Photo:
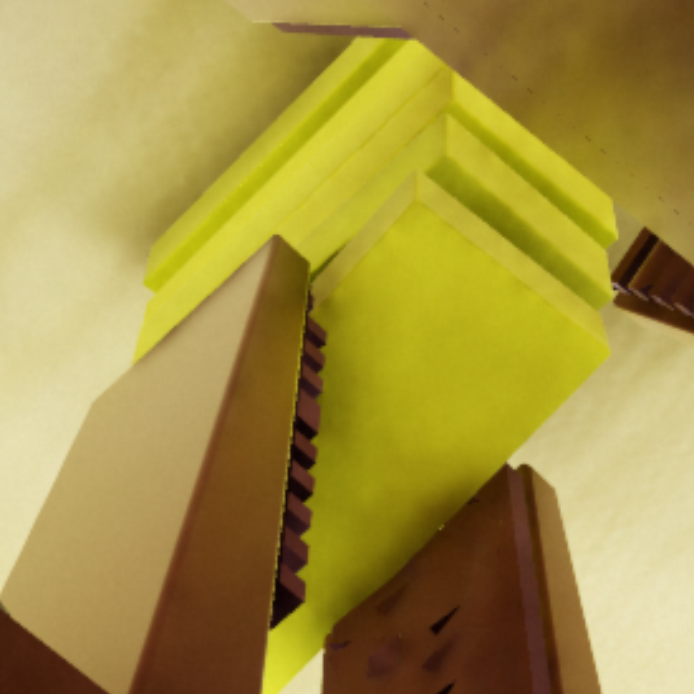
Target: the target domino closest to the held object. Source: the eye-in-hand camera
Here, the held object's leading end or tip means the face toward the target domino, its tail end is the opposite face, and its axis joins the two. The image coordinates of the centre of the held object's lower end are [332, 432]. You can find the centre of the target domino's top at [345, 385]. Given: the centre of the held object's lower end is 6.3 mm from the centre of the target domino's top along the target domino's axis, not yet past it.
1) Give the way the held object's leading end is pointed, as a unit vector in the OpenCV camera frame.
[-0.02, -0.39, 0.92]

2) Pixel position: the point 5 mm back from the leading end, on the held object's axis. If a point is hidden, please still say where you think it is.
[330, 462]

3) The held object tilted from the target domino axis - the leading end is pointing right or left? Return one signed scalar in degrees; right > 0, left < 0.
0

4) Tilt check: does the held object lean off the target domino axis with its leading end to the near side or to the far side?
Far side

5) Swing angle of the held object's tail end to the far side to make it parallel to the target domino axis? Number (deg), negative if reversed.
+10

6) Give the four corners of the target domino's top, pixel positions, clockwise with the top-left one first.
[88, 466], [444, 150], [618, 299], [261, 583]

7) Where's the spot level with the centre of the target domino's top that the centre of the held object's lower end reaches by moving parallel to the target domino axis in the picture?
[336, 386]

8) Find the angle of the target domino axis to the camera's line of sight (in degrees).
38

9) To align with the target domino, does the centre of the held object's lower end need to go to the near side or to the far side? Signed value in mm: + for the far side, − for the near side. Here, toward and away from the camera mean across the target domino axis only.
0

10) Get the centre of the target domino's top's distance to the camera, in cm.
15.1 cm

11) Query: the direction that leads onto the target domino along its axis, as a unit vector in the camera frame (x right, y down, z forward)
[-0.01, -0.55, 0.84]

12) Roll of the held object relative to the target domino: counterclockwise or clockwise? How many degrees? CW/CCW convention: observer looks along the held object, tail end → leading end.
4° counterclockwise

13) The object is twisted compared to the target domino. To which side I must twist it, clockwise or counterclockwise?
Clockwise

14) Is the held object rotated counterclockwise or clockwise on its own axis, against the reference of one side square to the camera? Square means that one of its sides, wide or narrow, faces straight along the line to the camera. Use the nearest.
Clockwise
